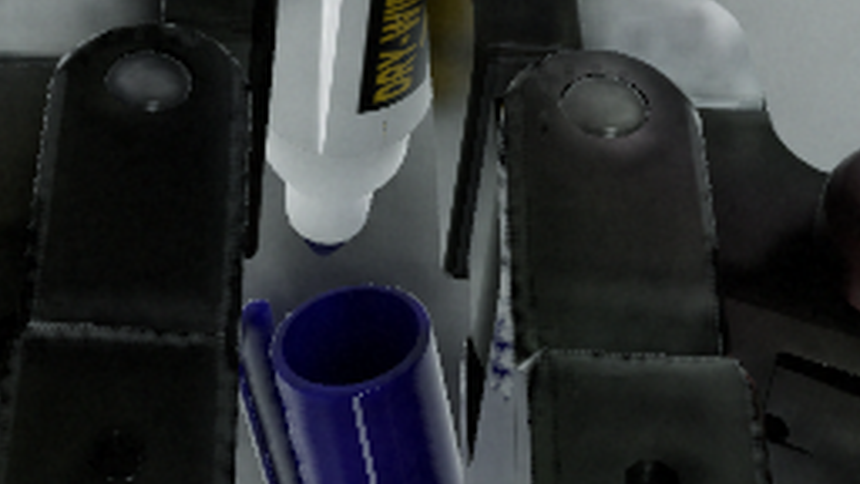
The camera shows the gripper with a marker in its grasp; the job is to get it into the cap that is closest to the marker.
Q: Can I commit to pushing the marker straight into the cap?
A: No. Swing the marker's tail end 9.5 degrees left and 24.0 degrees farther from the camera, pivoting on its leading end. Move the marker 2.9 mm farther from the camera. Then guide it straight in.
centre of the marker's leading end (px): (323, 250)
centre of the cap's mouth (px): (350, 336)
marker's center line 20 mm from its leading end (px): (335, 131)
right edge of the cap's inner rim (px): (418, 319)
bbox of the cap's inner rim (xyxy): [282, 289, 418, 385]
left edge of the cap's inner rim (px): (281, 353)
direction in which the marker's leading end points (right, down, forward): [-0.06, 0.67, 0.74]
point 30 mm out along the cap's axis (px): (289, 76)
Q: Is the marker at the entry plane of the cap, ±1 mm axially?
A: no
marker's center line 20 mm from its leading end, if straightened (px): (280, 70)
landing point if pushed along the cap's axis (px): (348, 358)
